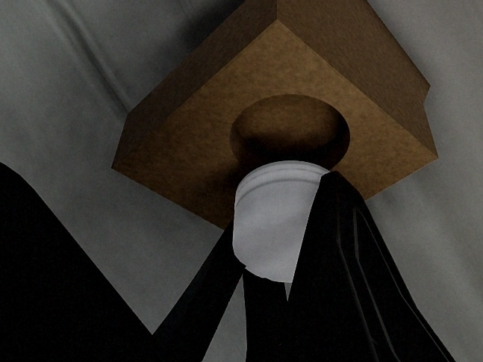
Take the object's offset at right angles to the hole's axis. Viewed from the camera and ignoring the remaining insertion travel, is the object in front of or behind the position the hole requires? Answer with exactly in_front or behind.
behind

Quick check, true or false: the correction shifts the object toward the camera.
True
